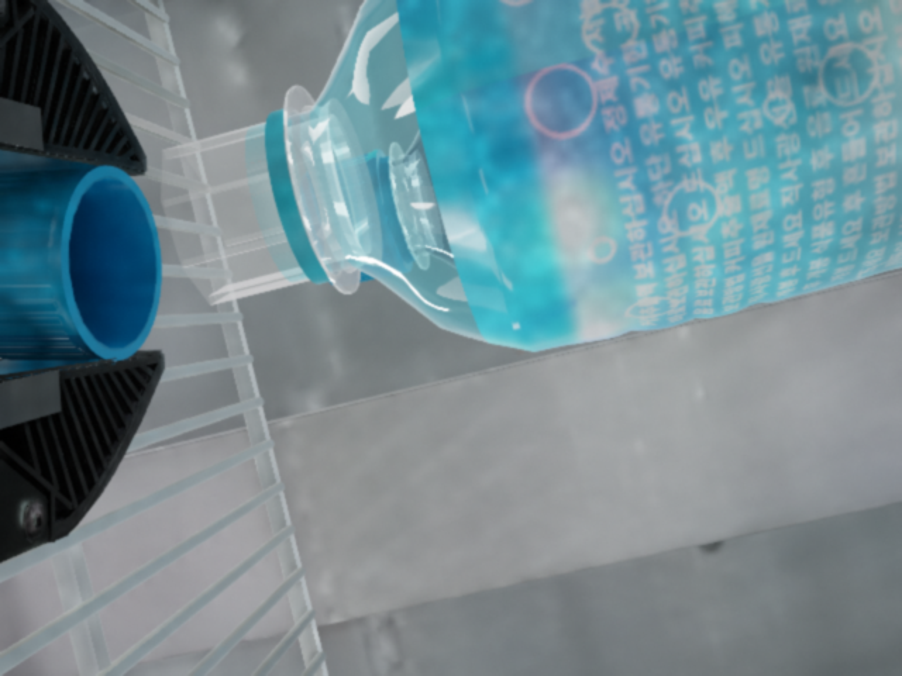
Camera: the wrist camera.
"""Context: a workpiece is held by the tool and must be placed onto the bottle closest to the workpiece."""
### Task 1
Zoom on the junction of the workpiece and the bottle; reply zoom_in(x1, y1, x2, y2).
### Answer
zoom_in(0, 0, 440, 440)
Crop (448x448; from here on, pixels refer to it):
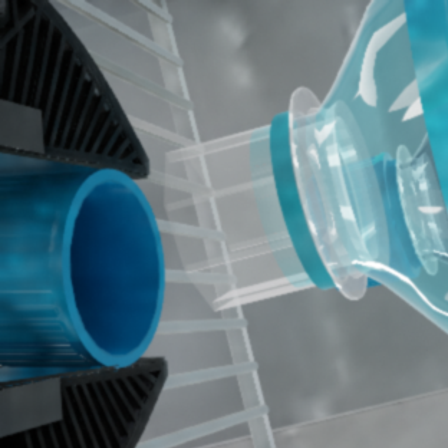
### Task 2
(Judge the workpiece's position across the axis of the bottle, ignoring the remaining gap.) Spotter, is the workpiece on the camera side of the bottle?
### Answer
No
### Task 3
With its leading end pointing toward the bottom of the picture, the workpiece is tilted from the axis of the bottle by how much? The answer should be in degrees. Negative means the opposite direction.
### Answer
11
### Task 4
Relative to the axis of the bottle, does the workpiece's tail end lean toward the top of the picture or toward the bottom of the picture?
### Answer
Up
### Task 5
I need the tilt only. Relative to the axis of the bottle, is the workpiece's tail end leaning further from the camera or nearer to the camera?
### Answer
Further
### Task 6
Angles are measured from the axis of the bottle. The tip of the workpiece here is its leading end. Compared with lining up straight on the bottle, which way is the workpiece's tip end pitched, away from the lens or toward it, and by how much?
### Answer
Toward the lens, 6°
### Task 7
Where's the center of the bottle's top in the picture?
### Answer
(200,229)
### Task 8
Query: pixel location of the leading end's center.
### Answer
(118,269)
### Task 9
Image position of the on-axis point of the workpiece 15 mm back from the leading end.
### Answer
(33,272)
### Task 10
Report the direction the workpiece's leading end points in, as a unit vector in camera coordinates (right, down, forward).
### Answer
[0.98, -0.02, -0.20]
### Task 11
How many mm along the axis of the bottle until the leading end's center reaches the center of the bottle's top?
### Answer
16.2 mm
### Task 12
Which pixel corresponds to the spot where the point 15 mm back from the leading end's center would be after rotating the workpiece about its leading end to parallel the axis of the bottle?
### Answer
(32,291)
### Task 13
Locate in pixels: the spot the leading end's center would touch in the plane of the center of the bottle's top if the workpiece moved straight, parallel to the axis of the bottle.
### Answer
(214,244)
